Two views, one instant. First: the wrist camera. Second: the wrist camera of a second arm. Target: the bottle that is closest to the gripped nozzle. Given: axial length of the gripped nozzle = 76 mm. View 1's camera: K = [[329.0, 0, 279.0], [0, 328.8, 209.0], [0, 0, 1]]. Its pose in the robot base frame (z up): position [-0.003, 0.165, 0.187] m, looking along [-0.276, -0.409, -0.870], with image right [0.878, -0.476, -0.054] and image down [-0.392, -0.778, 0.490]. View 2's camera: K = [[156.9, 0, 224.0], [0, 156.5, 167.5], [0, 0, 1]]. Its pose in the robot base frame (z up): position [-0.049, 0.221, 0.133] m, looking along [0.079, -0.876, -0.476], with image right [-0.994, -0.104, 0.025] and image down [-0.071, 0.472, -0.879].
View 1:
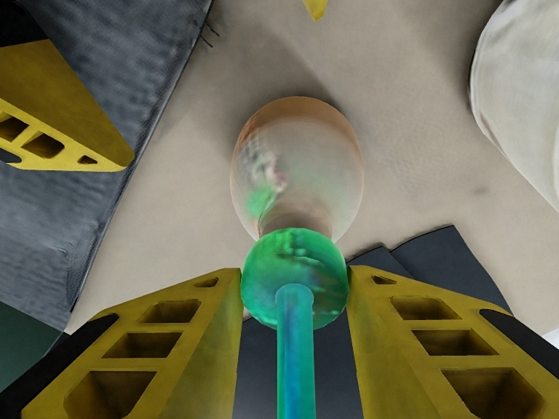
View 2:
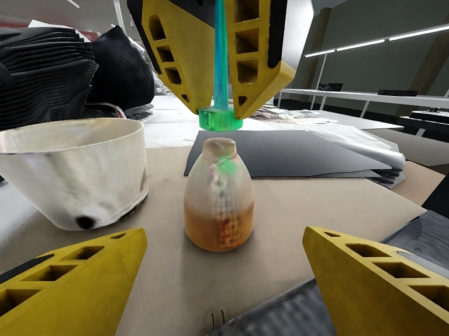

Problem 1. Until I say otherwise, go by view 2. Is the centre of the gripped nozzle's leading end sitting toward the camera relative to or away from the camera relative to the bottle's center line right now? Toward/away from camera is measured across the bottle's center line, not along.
away

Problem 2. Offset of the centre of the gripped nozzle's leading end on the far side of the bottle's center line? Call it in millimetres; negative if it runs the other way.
1.3

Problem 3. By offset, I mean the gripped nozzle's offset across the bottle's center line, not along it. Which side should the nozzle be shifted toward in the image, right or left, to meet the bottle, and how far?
Left, 0.9 mm

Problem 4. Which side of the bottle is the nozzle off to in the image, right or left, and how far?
Right, 0.9 mm

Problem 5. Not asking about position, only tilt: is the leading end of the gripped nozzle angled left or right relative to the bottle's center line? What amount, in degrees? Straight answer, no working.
right, 1°
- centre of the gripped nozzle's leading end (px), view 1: (294, 269)
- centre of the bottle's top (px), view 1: (294, 243)
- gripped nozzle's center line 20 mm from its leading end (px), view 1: (294, 317)
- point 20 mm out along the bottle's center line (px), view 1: (294, 283)
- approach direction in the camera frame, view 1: [0.05, -0.49, 0.87]
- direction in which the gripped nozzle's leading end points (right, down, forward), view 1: [0.04, -0.47, 0.88]
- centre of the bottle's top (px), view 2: (219, 142)
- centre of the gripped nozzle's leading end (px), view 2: (221, 126)
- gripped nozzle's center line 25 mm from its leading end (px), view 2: (220, 88)
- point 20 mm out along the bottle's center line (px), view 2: (220, 115)
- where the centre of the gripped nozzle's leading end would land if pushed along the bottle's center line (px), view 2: (220, 141)
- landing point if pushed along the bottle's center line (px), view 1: (295, 247)

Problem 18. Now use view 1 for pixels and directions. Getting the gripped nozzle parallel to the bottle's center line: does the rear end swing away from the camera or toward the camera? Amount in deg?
away, 1°
